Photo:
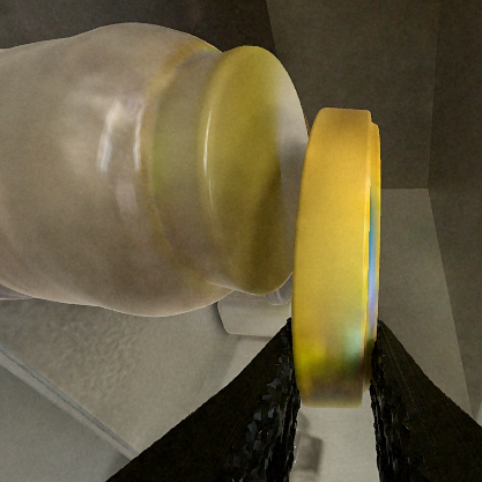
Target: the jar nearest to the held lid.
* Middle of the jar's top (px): [282, 171]
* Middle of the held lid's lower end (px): [323, 246]
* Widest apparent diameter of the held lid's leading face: 299 px
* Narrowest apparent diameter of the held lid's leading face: 44 px
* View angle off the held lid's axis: 82 degrees
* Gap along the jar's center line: 20.2 mm
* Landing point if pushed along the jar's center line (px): [281, 245]
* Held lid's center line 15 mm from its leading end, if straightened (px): [356, 247]
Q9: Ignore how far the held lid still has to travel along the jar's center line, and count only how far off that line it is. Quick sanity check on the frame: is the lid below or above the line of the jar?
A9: Below
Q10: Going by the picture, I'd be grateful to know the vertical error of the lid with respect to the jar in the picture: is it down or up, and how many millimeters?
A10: Down, 34.4 mm
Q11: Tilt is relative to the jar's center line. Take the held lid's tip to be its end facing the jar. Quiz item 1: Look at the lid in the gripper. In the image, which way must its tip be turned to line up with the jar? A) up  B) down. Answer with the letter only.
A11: B
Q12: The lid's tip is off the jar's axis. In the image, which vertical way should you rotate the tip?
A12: Down
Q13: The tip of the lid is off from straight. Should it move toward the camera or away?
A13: away
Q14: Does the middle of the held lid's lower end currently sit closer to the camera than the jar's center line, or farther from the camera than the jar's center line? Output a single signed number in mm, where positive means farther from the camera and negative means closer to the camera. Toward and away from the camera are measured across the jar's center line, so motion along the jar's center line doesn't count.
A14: -0.8
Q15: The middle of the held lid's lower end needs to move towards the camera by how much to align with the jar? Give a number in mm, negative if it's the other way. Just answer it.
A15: -0.8
